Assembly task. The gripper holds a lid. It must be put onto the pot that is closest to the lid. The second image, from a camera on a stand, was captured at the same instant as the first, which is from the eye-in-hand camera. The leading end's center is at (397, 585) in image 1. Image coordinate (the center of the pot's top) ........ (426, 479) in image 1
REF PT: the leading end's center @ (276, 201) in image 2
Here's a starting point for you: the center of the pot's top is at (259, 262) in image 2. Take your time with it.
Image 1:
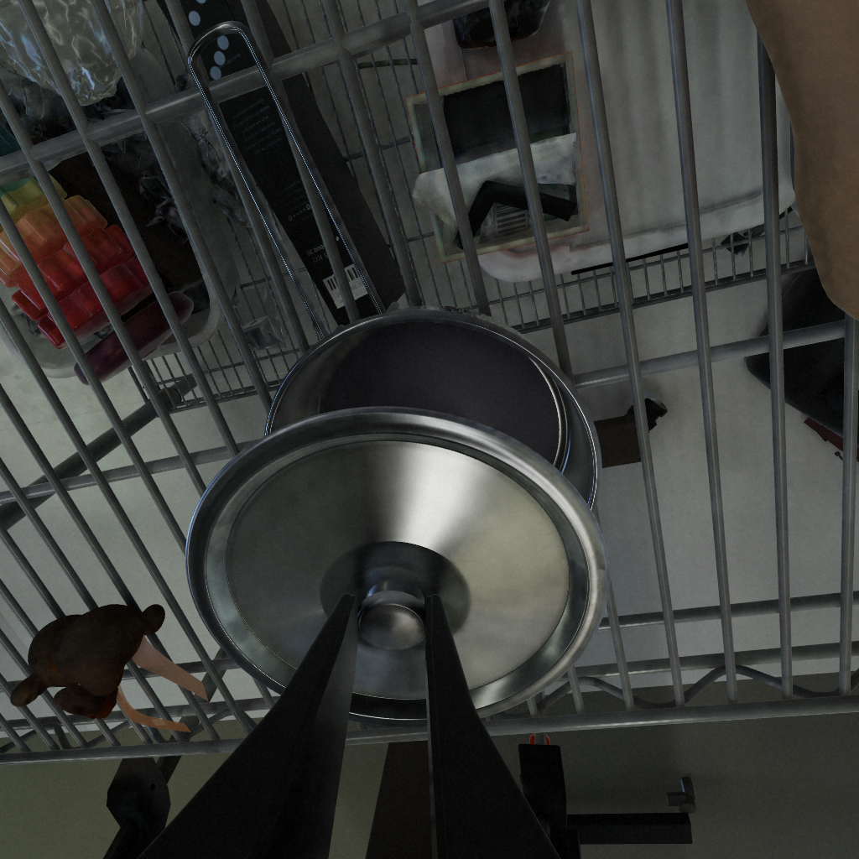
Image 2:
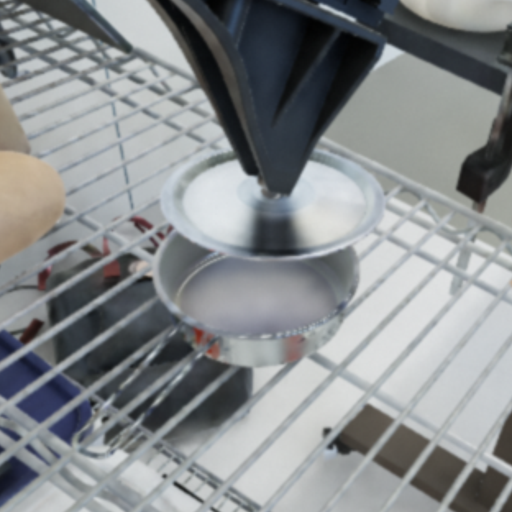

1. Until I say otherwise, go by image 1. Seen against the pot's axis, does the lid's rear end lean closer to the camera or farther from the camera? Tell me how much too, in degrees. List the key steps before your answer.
If it were straight, the lid would be seen about 43° from end-on
It's seen about 44° from end-on
Its rear end leans 44 - 43 = 1° farther from the camera, so its leading end points closer to the camera
Answer: Farther, 1°

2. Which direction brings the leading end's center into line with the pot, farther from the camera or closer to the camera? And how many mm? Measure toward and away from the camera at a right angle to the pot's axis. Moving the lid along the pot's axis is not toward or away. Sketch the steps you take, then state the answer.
Image 1: leading end at (397, 585), pot at (426, 479)
Image 2: leading end at (276, 201), pot at (259, 262)
Let g be the gap along the axis, d the offset away from image 1's camera, and s the offset to the right in image 1
s ≈ -0.4 mm
In image 1 it looks 26.5 mm out along the axis: 0.54 g + 0.84 d = 26.5
In image 2 it looks 8.3 mm across the axis (right is positive): 0.94 d - 0.34 s = 8.3
Solving: g = 35.6 mm, d = 8.7 mm
Answer: Closer, 8.7 mm

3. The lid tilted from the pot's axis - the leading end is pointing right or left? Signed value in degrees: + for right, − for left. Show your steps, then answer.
Leading end at (397, 585)
10 mm back along its center line: (393, 616)
If it were straight, that would be at (389, 615)
The difference has a component of 4.4 px right
At about 4.41 px/mm, that's 4.4 / 4.41 = 1.0 mm
Its rear end leans asin(1.0 / 10) = 6° that way, so its leading end points left
Answer: -6
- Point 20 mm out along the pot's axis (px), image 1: (416, 519)
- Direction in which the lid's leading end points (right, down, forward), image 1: [0.04, -0.48, 0.87]
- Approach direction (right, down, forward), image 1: [0.13, -0.44, 0.89]
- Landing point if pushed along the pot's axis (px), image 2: (277, 259)
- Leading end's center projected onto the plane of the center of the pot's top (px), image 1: (418, 503)

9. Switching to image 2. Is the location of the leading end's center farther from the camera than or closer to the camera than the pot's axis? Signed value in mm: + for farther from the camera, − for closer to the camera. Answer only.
2.8
